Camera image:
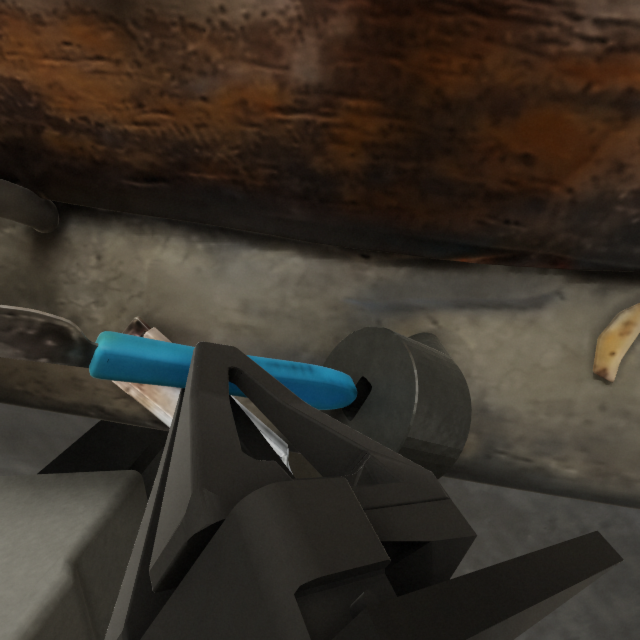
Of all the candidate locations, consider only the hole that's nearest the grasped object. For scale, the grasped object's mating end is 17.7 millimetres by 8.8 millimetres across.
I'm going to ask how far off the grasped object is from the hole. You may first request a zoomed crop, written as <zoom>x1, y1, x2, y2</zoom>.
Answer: <zoom>260, 320, 390, 450</zoom>
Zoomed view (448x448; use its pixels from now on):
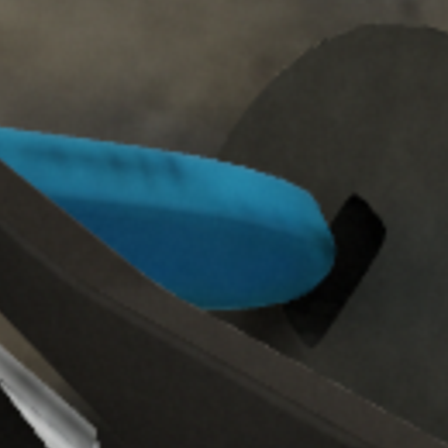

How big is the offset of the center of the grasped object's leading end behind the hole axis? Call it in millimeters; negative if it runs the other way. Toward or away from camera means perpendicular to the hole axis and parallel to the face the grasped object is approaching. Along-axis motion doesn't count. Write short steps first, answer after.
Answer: Leading end at [316, 253], hole at [333, 270]
Gap along the axis ≈ 1.8 mm
Pushed straight in, it lands at [327, 256]
Its miss has a component of 9.2 px away from the viewer
Scale that way ≈ 5.47 px/mm
Offset = 9.2 / 5.47 = 1.7 mm
=> 1.7

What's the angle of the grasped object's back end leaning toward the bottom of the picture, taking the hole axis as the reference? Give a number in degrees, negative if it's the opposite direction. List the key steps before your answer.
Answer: Leading end at [316, 253]
30 mm back along its center line: [116, 223]
If it were straight, that would be at [117, 194]
The difference has a component of 28.1 px toward the bottom of the picture
At about 9.18 px/mm, that's 28.1 / 9.18 = 3.1 mm
Its back end leans asin(3.1 / 30) = 6° that way, so its leading end points toward the top of the picture
=> 6

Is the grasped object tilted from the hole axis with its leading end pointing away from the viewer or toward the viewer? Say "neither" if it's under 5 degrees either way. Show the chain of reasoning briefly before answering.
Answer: If it were straight, the grasped object would be seen about 49° from end-on
It's seen about 48° from end-on
Its back end leans 49 - 48 = 1° toward the viewer, so its leading end points away from the viewer
=> neither

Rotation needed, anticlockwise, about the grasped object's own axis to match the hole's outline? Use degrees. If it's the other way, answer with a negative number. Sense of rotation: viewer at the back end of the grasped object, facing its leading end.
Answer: 16
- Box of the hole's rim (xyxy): [284, 193, 385, 348]
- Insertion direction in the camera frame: [0.77, 0.31, 0.56]
